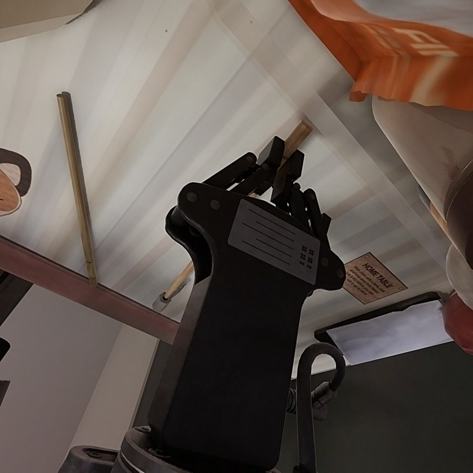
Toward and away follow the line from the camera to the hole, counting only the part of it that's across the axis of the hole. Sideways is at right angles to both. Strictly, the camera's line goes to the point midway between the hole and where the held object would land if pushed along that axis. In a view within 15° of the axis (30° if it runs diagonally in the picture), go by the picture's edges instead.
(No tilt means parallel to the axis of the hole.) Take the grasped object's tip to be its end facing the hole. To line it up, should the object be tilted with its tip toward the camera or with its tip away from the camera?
Tilt it 4° with its tip toward the camera.

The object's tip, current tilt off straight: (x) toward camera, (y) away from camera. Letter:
y
